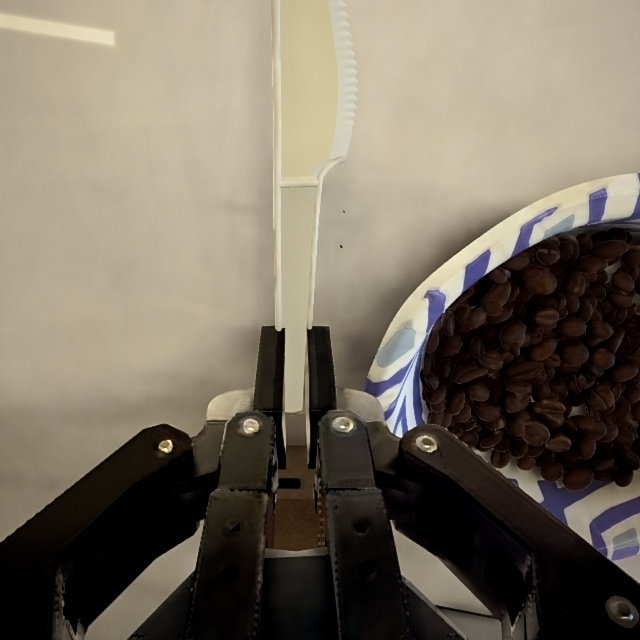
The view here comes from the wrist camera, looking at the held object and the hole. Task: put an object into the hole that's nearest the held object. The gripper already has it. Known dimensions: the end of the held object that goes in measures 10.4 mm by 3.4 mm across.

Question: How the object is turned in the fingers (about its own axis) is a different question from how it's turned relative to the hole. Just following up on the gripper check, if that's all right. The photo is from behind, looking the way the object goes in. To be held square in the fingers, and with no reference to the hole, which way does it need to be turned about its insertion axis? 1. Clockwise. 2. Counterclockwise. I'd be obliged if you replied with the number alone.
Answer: 1

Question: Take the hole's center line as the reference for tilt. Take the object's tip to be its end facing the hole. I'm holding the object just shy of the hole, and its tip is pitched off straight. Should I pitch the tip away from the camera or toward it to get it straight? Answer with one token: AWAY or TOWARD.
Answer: TOWARD

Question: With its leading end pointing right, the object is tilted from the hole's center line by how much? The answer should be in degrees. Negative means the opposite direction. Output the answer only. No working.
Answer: 1

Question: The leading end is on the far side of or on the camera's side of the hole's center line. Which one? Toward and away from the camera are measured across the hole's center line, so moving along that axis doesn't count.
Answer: camera's side

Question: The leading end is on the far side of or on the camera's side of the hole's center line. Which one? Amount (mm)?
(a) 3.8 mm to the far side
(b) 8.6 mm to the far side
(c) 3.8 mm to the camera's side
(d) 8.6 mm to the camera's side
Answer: c
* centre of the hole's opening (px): [284, 483]
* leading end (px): [292, 413]
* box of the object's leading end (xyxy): [276, 409, 307, 418]
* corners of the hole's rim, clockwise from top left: [267, 478], [300, 478], [300, 488], [267, 488]
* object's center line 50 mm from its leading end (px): [294, 288]
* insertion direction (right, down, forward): [-0.06, 0.87, 0.50]
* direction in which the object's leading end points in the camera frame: [-0.04, 0.79, 0.61]
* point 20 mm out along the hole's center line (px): [286, 441]
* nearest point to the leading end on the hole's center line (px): [287, 406]
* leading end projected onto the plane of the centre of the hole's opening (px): [288, 491]
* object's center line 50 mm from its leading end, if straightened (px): [298, 275]
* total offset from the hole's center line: 4.1 mm
